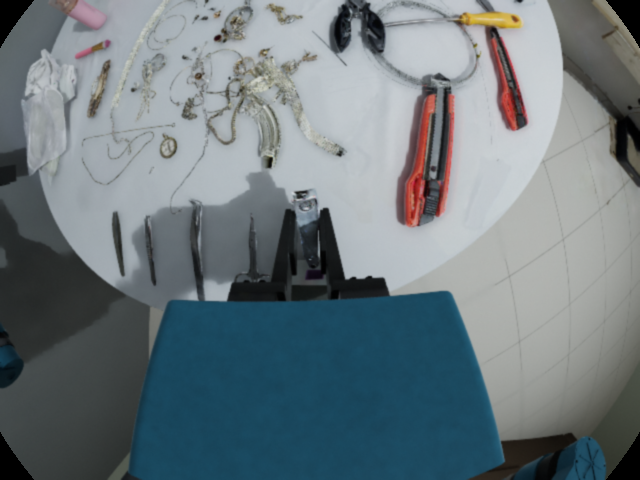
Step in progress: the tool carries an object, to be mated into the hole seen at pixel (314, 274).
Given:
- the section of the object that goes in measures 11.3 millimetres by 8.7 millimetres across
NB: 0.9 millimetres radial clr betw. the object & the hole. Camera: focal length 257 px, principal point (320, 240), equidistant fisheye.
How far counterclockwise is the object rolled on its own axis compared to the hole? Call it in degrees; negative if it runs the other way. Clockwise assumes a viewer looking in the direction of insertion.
5
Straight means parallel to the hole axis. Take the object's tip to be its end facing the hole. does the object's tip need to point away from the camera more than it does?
no
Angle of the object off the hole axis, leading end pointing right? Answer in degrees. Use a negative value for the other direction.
0
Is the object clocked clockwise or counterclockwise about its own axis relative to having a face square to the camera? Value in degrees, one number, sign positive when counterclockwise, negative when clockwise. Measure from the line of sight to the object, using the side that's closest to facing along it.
-3
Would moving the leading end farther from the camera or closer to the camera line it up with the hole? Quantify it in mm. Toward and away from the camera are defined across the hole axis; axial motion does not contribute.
Closer, 9.6 mm
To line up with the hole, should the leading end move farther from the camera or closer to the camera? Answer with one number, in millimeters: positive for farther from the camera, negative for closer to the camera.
-9.6
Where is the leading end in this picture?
(313, 266)
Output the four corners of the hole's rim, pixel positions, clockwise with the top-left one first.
(307, 270), (323, 270), (322, 279), (306, 279)
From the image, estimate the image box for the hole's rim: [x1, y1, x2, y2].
[306, 270, 323, 279]
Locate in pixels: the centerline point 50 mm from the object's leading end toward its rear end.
(308, 222)
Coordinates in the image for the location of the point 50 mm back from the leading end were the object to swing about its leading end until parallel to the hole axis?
(308, 215)
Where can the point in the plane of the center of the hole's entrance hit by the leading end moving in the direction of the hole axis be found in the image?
(313, 266)
